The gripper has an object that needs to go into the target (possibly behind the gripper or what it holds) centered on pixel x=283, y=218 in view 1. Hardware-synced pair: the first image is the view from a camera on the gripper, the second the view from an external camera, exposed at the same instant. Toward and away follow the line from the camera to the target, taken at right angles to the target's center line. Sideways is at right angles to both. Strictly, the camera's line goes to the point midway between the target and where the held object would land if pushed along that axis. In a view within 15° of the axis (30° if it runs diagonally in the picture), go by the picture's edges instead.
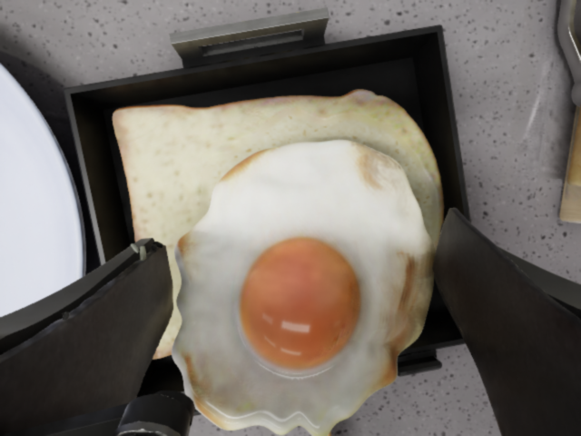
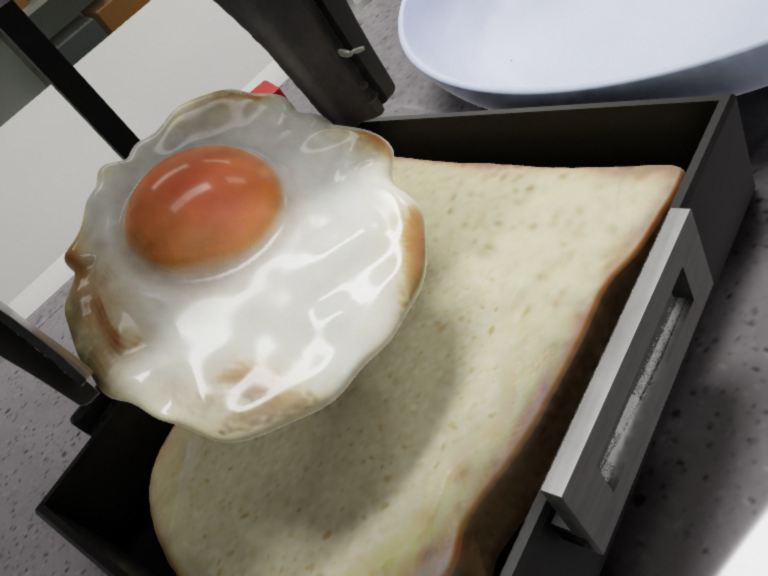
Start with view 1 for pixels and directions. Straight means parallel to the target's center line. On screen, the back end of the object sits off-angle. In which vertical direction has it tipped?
Up
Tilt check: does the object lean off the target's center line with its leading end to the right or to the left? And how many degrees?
right, 8°
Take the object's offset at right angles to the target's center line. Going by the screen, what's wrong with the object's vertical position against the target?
It's low
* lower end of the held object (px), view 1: (303, 275)
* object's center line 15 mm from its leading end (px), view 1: (300, 270)
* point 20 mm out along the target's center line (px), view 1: (284, 222)
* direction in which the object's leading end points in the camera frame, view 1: [0.11, 0.26, 0.96]
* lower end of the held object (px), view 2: (235, 247)
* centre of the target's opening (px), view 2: (354, 318)
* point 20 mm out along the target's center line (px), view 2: (311, 267)
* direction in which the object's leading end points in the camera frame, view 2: [0.17, 0.61, 0.77]
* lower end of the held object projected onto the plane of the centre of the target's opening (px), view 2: (299, 317)
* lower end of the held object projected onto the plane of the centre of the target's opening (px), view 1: (298, 261)
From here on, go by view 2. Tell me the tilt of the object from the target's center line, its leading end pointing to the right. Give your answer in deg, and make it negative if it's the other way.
-12
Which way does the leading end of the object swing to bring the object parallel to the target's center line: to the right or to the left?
right
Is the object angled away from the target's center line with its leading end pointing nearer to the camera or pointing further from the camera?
further
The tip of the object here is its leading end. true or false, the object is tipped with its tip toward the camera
false
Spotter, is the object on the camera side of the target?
No
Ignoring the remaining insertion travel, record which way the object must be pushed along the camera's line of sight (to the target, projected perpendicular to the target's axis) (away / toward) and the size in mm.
Toward, 16 mm
